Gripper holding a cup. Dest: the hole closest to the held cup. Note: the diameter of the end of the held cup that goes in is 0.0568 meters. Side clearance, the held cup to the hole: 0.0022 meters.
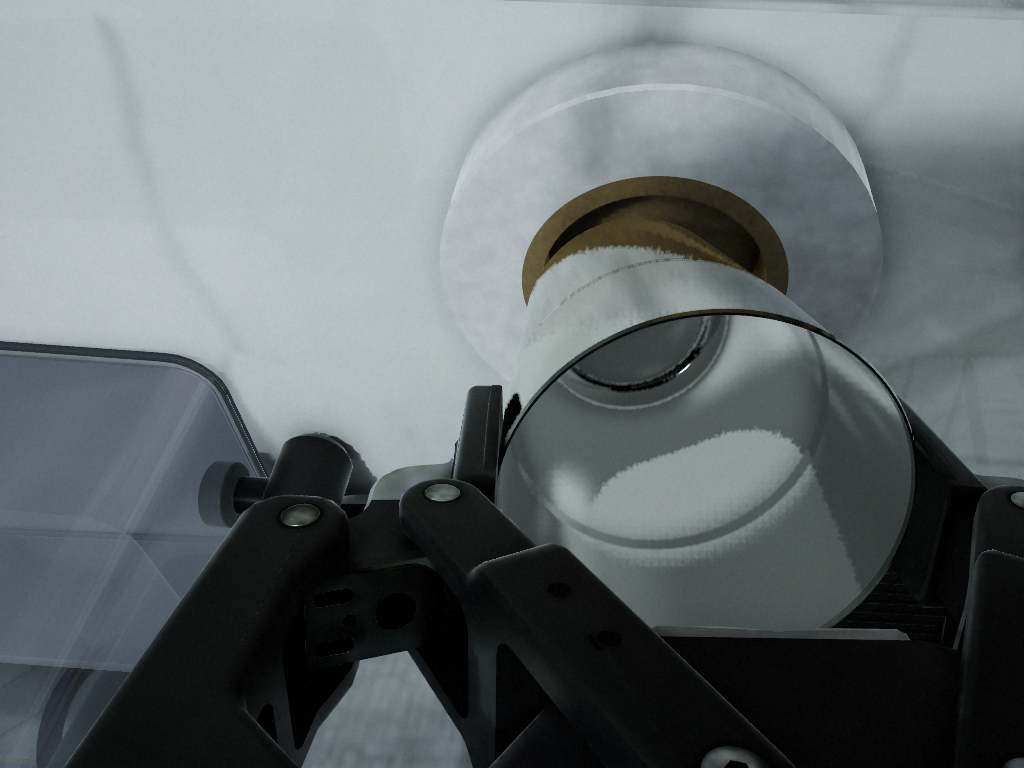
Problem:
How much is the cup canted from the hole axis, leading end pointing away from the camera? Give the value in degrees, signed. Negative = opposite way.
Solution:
23

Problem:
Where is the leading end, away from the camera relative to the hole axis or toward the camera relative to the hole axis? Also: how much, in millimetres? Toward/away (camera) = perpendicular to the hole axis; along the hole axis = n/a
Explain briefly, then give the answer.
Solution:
Leading end at [628, 313], hole at [651, 288]
Gap along the axis ≈ 12.7 mm
Pushed straight in, it lands at [629, 283]
Its miss has a component of 4.5 px toward the camera
Scale that way ≈ 2.81 px/mm
Offset = 4.5 / 2.81 = 1.6 mm
So: toward, 1.6 mm

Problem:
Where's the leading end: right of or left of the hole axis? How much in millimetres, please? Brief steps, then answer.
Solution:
Leading end at [628, 313], hole at [651, 288]
Gap along the axis ≈ 12.7 mm
Pushed straight in, it lands at [629, 283]
Its miss has a component of 21.8 px left
Scale that way ≈ 3.65 px/mm
Offset = 21.8 / 3.65 = 6.0 mm
So: left, 6.0 mm

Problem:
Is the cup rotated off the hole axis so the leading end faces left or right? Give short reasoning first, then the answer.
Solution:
Leading end at [628, 313]
50 mm back along its center line: [656, 387]
If it were straight, that would be at [620, 459]
The difference has a component of 33.2 px right
At about 4.61 px/mm, that's 33.2 / 4.61 = 7.2 mm
Its tail end leans asin(7.2 / 50) = 8° that way, so its leading end points left
So: left
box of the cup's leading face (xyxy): [538, 225, 719, 395]
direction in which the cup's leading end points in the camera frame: [0.00, -0.39, 0.92]
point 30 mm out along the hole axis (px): [649, 364]
